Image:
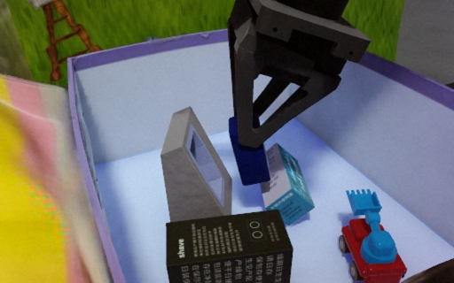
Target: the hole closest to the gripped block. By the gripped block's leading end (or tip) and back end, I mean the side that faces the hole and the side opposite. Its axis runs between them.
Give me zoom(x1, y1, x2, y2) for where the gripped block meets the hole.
zoom(160, 90, 310, 240)
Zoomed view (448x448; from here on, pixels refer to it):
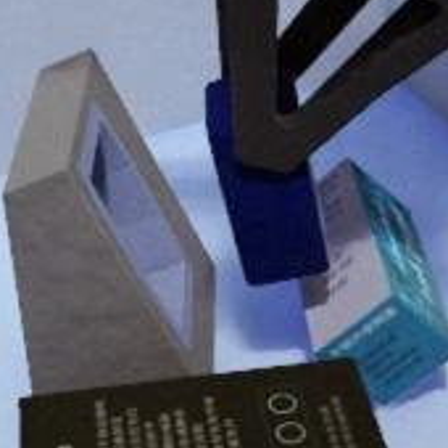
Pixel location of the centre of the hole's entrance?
(141, 225)
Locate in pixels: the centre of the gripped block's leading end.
(225, 186)
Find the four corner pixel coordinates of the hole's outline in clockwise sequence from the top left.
(101, 115), (185, 259), (181, 337), (89, 184)
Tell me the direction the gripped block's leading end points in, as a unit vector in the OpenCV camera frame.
[-0.97, 0.19, 0.11]
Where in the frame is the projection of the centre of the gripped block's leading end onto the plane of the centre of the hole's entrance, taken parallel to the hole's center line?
(138, 219)
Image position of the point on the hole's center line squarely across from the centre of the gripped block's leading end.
(228, 192)
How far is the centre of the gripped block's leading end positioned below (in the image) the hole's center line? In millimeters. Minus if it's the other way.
-1.8
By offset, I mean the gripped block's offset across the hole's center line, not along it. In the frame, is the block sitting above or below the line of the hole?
Above
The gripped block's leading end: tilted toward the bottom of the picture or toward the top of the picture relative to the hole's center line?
up
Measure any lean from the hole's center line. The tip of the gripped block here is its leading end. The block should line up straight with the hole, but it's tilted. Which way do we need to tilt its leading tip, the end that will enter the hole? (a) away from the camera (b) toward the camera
a
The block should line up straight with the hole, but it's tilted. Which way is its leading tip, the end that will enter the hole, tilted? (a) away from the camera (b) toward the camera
b
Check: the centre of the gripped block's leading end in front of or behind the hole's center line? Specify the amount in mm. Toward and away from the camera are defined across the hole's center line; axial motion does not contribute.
Can't tell exactly from this view: somewhere between 6.0 mm in front and 4.0 mm behind. I'd look again from closer, or from another side.
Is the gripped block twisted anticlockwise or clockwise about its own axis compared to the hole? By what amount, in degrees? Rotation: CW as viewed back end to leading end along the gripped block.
2 deg anticlockwise
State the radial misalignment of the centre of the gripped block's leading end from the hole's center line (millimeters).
2.0
